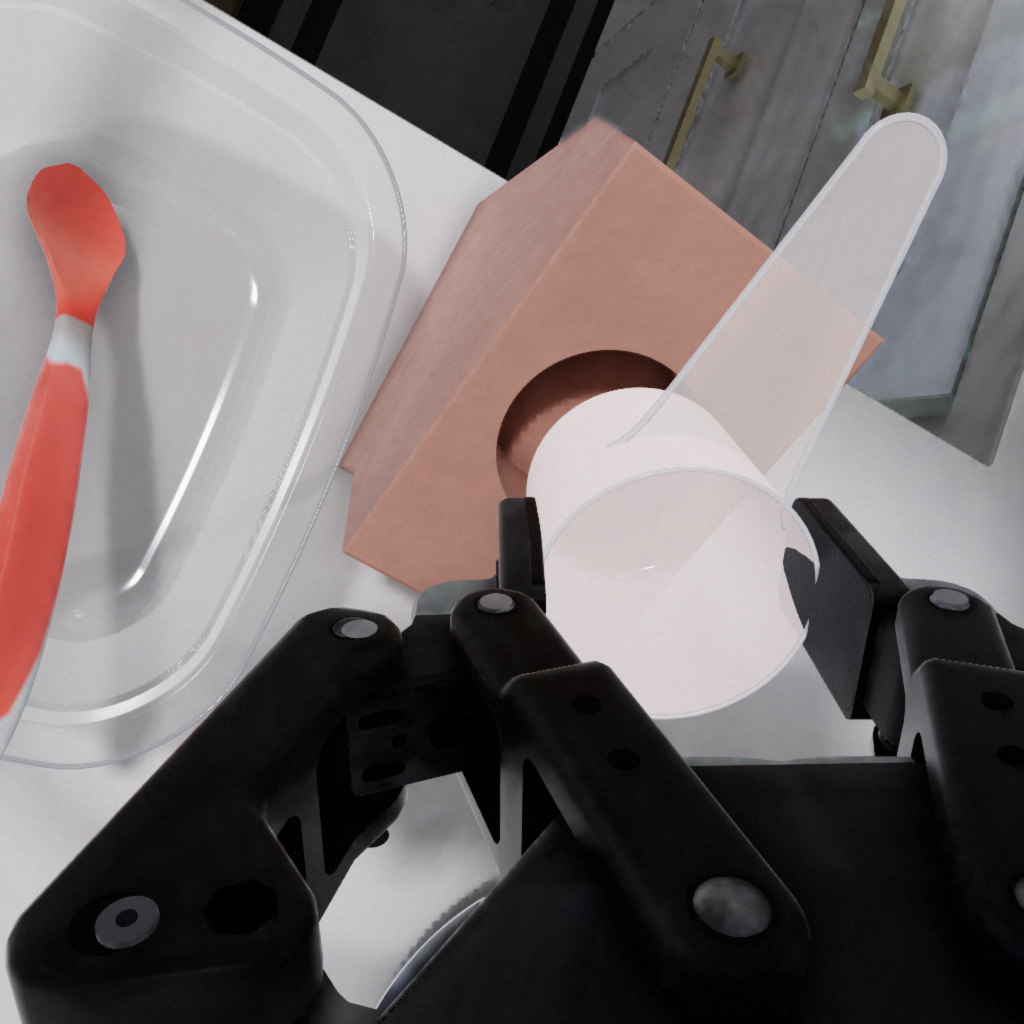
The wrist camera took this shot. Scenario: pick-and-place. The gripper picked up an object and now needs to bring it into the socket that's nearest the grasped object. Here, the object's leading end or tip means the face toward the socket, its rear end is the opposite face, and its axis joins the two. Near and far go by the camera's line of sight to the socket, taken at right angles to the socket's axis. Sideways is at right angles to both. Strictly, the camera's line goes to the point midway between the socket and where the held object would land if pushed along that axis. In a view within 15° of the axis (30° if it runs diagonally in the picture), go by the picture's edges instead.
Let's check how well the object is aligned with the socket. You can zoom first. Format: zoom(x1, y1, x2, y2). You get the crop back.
zoom(440, 220, 890, 670)
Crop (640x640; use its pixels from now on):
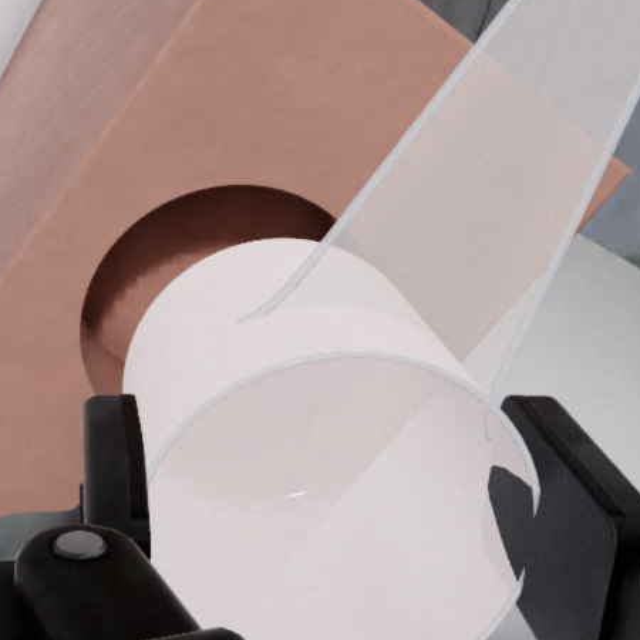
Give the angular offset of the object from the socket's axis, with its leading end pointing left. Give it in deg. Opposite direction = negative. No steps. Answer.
-1.0
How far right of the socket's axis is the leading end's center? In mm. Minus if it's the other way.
3.0
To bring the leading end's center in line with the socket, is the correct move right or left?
Left
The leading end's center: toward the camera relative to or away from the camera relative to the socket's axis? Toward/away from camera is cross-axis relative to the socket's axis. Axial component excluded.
Away
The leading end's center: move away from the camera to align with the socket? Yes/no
No
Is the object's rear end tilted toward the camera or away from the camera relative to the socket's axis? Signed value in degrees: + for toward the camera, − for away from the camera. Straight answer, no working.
3.2
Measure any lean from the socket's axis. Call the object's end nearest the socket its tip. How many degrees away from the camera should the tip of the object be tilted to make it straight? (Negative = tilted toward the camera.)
-3.2°
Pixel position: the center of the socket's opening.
(229, 329)
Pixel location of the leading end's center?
(270, 375)
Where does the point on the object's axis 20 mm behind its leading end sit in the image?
(293, 435)
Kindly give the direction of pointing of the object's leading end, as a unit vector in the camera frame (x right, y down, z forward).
[-0.04, -0.43, 0.90]
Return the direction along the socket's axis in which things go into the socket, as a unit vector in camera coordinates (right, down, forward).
[-0.08, -0.47, 0.88]
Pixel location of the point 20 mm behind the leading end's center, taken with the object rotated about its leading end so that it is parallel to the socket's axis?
(299, 441)
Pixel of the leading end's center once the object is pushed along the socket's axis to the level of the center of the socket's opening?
(254, 337)
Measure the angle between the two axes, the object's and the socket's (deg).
3.3
